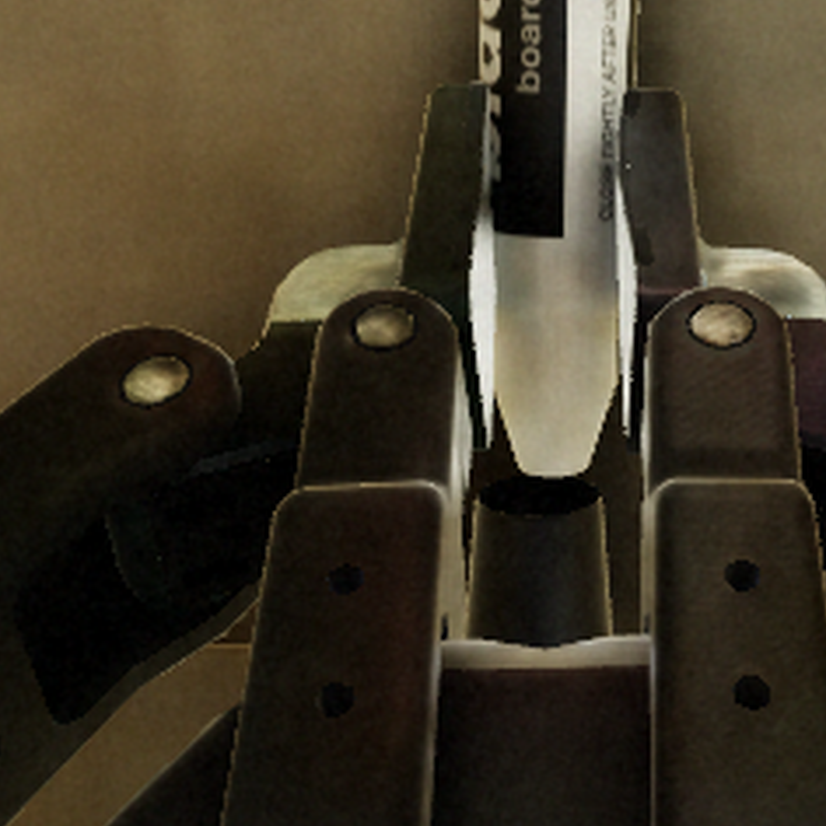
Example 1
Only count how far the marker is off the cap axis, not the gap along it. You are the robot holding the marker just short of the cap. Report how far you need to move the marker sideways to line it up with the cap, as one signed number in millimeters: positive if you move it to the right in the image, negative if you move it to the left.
-1.7 mm
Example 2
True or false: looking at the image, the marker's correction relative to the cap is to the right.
False
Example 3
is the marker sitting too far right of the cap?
yes
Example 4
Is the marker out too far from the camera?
No
